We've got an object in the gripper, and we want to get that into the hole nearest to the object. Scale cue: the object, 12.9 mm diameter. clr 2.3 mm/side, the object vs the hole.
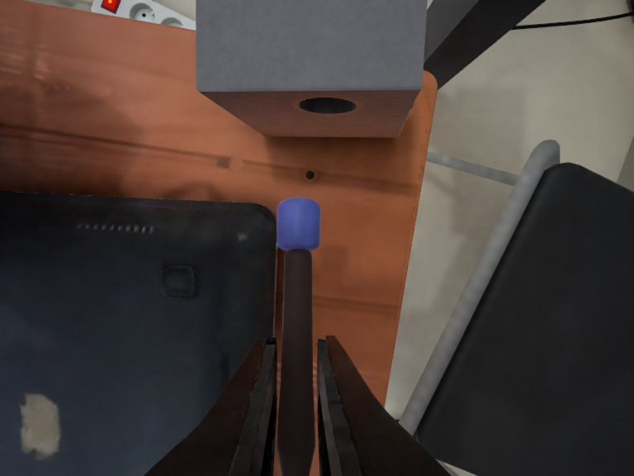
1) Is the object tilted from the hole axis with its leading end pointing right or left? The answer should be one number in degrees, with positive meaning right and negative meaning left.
-2
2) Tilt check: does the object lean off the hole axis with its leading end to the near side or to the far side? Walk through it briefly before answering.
If it were straight, the object would be seen about 90° from end-on
It's seen about 74° from end-on
Its rear end leans 90 - 74 = 16° to the near side, so its leading end points to the far side
Answer: Far side
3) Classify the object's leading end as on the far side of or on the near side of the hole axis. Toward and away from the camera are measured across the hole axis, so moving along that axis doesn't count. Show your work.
Leading end at (299, 201), hole at (327, 106)
Gap along the axis ≈ 28.9 mm
Pushed straight in, it lands at (302, 100)
Its miss has a component of 4.4 px to the near side
Scale that way ≈ 0.97 px/mm
Offset = 4.4 / 0.97 = 4.5 mm
Answer: Near side
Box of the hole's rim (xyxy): [298, 97, 356, 113]
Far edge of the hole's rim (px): (326, 113)
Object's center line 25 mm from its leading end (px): (297, 286)
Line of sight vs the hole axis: 75 degrees
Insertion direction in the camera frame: [0.04, -0.99, -0.10]
